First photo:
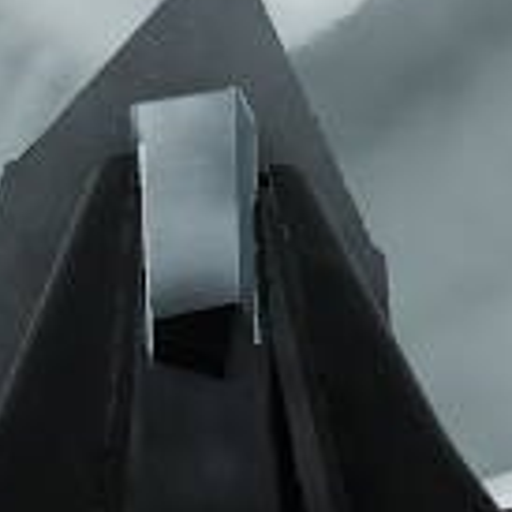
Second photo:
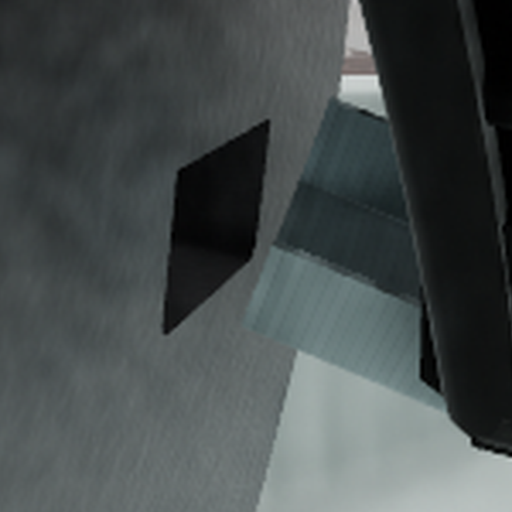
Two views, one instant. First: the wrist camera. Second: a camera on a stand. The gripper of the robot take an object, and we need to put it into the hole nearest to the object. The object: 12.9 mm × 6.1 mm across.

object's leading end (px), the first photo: (198,330)
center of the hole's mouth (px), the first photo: (173,324)
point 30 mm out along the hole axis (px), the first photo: (200,168)
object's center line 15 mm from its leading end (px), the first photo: (194,223)
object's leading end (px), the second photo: (287,208)
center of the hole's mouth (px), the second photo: (221,219)
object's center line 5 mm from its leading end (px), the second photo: (379,246)
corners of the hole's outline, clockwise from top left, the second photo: (176,171), (271,117), (254,256), (160,341)
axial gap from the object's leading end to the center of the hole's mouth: 4 mm
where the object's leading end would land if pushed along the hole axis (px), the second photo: (207,191)
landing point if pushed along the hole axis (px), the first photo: (194,350)
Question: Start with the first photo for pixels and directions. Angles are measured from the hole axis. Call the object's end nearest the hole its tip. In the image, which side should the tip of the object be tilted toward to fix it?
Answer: Left
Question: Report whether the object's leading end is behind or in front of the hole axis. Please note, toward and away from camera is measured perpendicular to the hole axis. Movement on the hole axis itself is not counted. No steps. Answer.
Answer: in front
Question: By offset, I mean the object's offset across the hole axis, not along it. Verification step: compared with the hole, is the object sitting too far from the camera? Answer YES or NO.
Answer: NO
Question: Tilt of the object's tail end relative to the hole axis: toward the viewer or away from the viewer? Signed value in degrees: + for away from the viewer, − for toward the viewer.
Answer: +12.6
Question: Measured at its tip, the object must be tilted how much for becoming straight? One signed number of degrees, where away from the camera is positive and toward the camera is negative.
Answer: +12.6°
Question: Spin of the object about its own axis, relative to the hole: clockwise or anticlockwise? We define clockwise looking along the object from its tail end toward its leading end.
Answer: anticlockwise
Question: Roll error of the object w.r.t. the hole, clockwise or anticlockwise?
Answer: anticlockwise
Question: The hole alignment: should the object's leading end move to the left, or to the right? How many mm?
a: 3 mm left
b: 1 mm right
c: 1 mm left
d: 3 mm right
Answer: a
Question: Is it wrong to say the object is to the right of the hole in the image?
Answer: No
